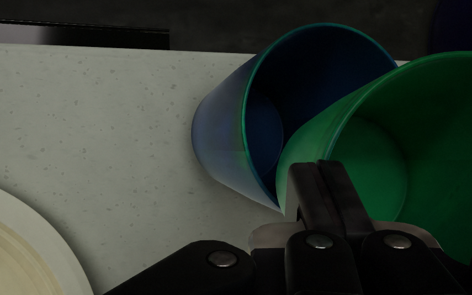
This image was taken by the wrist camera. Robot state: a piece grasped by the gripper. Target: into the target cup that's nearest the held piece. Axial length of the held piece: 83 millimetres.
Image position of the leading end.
(342, 180)

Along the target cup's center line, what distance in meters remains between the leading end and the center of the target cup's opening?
0.0082 m

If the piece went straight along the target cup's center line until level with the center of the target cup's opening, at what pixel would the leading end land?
(330, 180)

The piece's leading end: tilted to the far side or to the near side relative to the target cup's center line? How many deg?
14° to the far side

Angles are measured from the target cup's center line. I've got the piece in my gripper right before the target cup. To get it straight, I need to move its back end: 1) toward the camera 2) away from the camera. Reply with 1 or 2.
2

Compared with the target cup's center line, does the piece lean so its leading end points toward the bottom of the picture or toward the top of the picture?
Up

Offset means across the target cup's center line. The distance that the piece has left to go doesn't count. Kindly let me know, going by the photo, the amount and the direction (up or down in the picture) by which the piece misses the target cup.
Down, 21.3 mm

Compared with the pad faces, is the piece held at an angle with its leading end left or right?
Left

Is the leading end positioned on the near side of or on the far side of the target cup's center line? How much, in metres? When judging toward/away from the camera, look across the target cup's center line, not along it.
0.0032 m to the near side

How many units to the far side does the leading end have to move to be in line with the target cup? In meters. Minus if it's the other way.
0.0032

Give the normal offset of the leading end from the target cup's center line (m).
0.0215
